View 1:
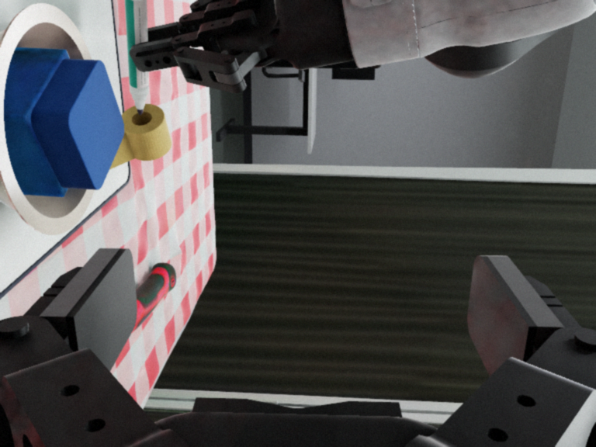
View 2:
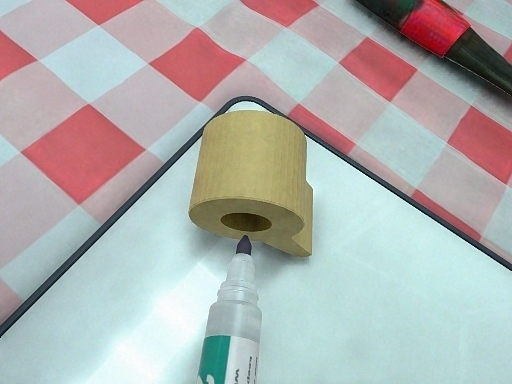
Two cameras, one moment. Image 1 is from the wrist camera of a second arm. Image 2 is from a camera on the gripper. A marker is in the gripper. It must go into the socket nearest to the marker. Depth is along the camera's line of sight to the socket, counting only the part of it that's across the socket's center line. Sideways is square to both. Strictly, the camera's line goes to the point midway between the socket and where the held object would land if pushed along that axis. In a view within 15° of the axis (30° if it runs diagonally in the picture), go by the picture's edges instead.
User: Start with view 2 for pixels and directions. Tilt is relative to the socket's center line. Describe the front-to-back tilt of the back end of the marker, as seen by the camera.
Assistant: Leaning toward the camera
